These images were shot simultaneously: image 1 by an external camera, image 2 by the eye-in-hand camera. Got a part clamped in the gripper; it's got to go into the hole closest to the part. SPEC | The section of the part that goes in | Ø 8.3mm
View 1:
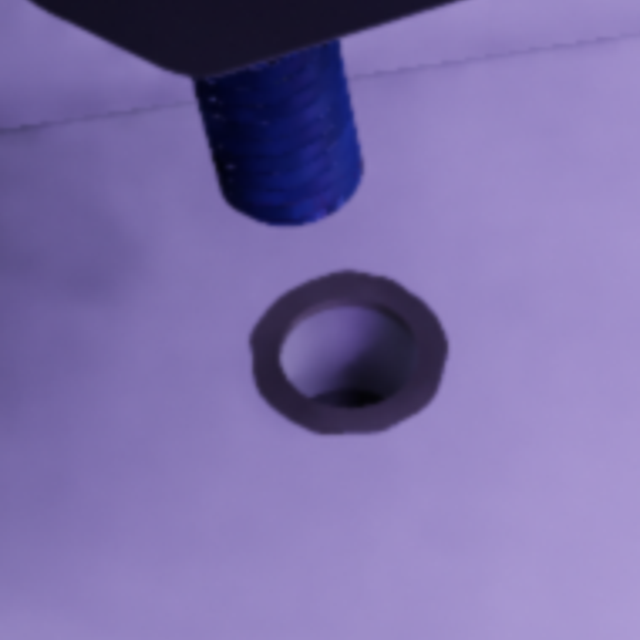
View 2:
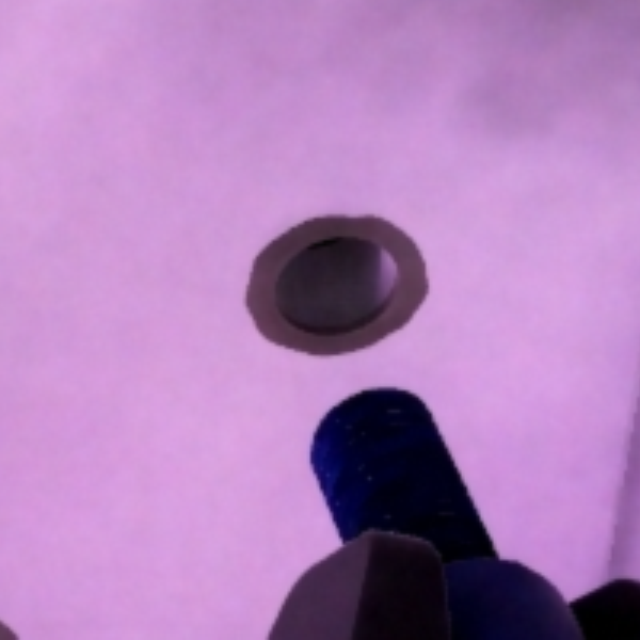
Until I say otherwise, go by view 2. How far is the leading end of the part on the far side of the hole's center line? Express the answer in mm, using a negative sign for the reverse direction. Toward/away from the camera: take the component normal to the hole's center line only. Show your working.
View 2: leading end at (370, 436), hole at (336, 286)
View 1: leading end at (292, 177), hole at (349, 352)
Let g be the gap along the axis, d the offset away from view 2's camera, and s the offset to the right in view 2
s ≈ -0.5 mm
In view 2 it looks 9.6 mm out along the axis: 0.65 g + 0.76 d = 9.6
In view 1 it looks -3.3 mm across the axis (right is positive): 0.89 d - 0.45 s = -3.3
Solving: g = 19.4 mm, d = -4.0 mm
Answer: -4.0

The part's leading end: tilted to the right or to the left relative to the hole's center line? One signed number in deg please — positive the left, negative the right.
4

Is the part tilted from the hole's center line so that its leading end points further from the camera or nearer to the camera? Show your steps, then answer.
If it were straight, the part would be seen about 44° from end-on
It's seen about 38° from end-on
Its rear end leans 44 - 38 = 6° nearer to the camera, so its leading end points further from the camera
Answer: further
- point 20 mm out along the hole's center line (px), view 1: (350, 138)
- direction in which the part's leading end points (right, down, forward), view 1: [0.19, 0.56, 0.81]
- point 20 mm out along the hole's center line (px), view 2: (392, 485)
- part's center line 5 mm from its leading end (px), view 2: (389, 483)
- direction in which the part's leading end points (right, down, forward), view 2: [-0.25, -0.44, 0.86]
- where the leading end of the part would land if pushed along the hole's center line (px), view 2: (317, 247)
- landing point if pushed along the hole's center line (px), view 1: (297, 380)

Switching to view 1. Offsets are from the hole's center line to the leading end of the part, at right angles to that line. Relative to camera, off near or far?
Near

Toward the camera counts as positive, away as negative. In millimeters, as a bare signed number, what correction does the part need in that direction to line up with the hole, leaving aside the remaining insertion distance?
-2.2
